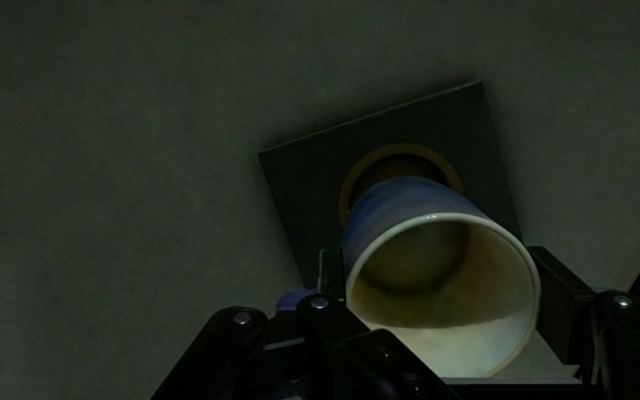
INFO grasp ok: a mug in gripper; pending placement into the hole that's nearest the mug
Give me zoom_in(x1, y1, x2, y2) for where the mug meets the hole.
zoom_in(190, 100, 490, 400)
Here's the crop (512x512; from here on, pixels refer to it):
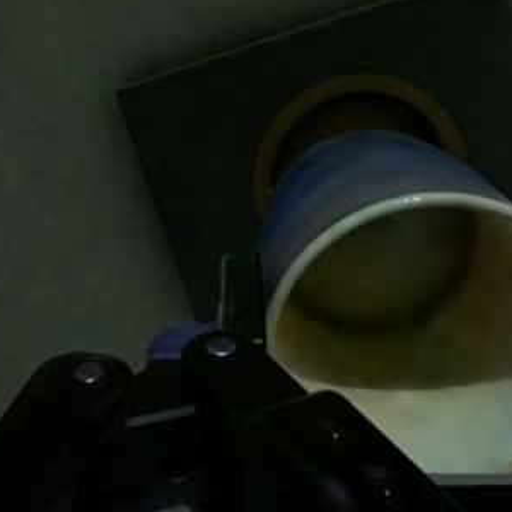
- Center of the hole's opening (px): (360, 181)
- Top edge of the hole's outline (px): (364, 90)
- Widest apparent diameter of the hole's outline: 183 px
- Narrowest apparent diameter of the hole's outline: 175 px
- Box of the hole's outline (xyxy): [269, 90, 452, 267]
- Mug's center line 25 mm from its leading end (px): (385, 267)
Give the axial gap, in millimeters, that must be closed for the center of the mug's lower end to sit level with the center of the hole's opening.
Hard to tell from nearly end-on: roughly 42 to 71 mm. A side view would settle it.
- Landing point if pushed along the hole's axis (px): (339, 175)
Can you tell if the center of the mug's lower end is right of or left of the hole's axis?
Left
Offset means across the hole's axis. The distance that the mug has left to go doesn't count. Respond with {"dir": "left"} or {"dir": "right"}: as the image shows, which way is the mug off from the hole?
{"dir": "left"}
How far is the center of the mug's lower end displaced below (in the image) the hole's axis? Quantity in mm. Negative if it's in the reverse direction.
-1.9
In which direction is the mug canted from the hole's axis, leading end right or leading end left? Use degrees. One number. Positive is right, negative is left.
-2
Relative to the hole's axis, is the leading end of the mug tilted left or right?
Left
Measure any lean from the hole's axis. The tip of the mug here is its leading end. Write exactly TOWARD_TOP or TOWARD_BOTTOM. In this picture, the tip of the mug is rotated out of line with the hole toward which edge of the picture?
TOWARD_TOP
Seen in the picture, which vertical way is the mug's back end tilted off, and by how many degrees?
Down, 4°
